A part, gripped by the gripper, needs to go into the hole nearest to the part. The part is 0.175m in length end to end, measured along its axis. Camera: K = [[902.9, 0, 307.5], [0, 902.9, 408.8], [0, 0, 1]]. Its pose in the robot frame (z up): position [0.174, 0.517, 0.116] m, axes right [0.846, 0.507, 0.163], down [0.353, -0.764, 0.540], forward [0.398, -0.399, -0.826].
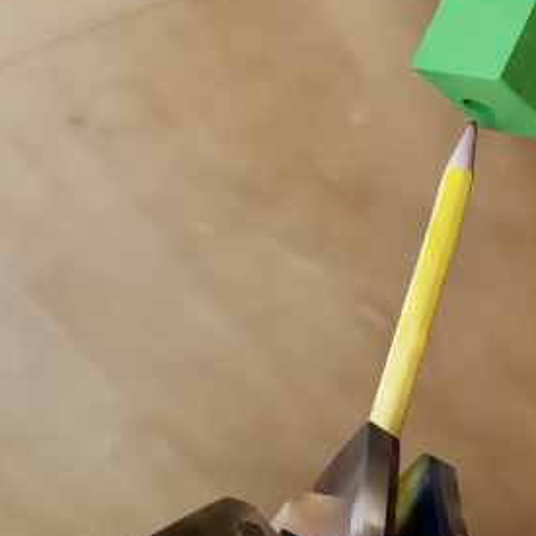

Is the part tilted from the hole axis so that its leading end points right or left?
left

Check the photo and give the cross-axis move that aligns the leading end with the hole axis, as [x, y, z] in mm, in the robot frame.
[-2.6, 1.5, 4.2]

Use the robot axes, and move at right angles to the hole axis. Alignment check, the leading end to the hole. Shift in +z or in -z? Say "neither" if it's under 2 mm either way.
+z

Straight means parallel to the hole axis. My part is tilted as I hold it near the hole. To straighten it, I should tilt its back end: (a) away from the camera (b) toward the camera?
a

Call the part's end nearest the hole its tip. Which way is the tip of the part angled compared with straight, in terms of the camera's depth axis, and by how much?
Away from the camera, 25°

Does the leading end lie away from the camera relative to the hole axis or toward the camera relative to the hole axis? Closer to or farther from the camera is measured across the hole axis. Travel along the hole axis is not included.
away

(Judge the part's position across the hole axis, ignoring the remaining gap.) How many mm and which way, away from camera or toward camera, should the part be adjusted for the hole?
5 mm toward the camera.

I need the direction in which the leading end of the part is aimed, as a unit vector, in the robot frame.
[0.07, 0.70, -0.71]

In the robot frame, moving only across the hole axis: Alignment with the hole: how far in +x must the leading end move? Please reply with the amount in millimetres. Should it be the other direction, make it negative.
-3
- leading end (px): [473, 122]
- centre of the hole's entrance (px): [478, 107]
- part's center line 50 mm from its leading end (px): [420, 299]
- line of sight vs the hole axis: 75°
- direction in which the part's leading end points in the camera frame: [0.30, -0.89, 0.33]
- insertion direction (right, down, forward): [0.42, -0.90, -0.10]
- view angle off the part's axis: 51°
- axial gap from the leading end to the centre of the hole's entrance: 2 mm
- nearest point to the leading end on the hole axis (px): [474, 116]
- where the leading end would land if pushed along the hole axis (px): [478, 113]
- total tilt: 26°
